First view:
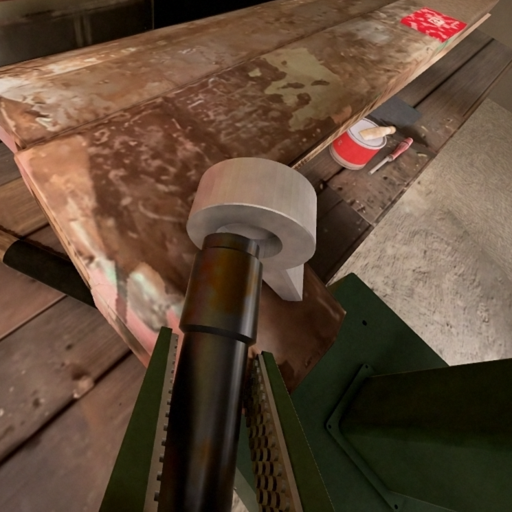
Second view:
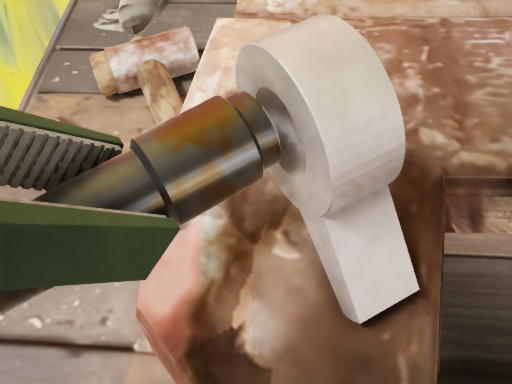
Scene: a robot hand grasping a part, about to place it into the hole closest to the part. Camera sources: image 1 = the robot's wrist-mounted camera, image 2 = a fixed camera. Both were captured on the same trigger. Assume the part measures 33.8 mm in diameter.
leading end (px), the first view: [231, 242]
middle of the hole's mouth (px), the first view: [248, 242]
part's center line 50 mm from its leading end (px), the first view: [214, 350]
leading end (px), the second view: [263, 125]
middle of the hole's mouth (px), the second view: [279, 133]
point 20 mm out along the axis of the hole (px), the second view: [229, 156]
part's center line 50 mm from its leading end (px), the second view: [139, 191]
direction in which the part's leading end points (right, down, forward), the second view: [0.84, -0.48, 0.26]
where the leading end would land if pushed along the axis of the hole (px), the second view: [268, 122]
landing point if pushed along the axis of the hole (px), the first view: [232, 238]
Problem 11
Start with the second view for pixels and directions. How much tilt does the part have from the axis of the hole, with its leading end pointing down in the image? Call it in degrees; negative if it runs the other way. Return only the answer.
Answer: -4
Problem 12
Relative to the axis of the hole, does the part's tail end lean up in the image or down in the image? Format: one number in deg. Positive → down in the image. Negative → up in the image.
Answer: 4
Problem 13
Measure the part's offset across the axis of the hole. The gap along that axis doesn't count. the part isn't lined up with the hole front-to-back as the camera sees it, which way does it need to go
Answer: forward, toward the camera
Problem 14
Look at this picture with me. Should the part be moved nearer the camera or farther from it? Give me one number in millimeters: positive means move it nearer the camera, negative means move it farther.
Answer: +6.2 mm
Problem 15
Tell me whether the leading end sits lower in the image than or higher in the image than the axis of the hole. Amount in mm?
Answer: higher, 5.2 mm
